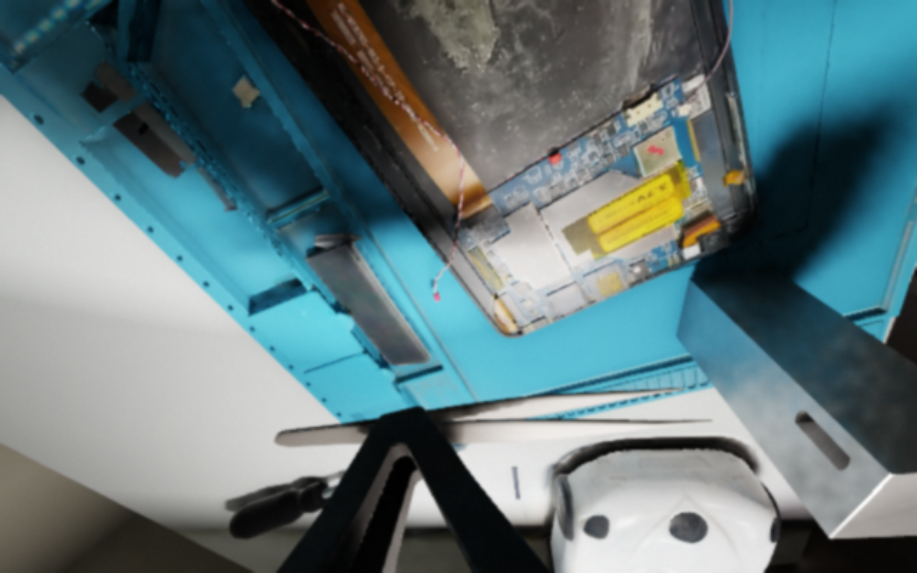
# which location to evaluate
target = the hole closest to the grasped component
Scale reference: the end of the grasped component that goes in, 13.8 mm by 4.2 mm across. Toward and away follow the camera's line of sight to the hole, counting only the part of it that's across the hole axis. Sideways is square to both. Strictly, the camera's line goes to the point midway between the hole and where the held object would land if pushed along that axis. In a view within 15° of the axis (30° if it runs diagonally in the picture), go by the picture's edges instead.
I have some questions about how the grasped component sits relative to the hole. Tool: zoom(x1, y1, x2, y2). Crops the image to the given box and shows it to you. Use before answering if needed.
zoom(470, 173, 870, 573)
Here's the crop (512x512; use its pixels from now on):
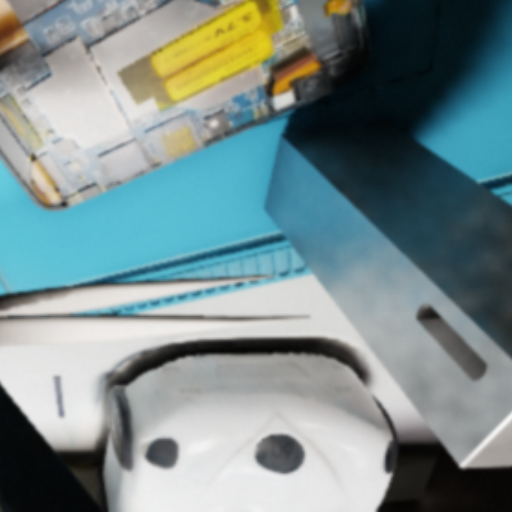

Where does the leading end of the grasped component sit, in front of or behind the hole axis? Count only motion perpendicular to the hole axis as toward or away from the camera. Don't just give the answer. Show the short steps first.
Leading end at (292, 295), hole at (449, 340)
Gap along the axis ≈ 32.2 mm
Pushed straight in, it lands at (445, 281)
Its miss has a component of 24.2 px toward the viewer
Scale that way ≈ 3.53 px/mm
Offset = 24.2 / 3.53 = 6.9 mm
Final answer: In front

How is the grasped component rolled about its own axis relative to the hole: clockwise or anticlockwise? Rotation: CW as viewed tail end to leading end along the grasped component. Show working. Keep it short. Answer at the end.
Across its leading end, its midline runs from (275, 274) to (311, 318)
Matched to the hole, that would run from (275, 271) to (310, 321)
So it's rolled about 9° anticlockwise
Final answer: Anticlockwise

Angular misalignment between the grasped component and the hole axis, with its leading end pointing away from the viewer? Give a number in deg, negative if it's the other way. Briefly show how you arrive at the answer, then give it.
If it were straight, the grasped component would be seen about 65° from end-on
It's seen about 64° from end-on
Its tail end leans 65 - 64 = 1° toward the viewer, so its leading end points away from the viewer
Final answer: 1
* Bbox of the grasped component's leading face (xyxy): [274, 273, 311, 319]
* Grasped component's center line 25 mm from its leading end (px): (181, 304)
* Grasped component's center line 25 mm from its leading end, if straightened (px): (181, 305)
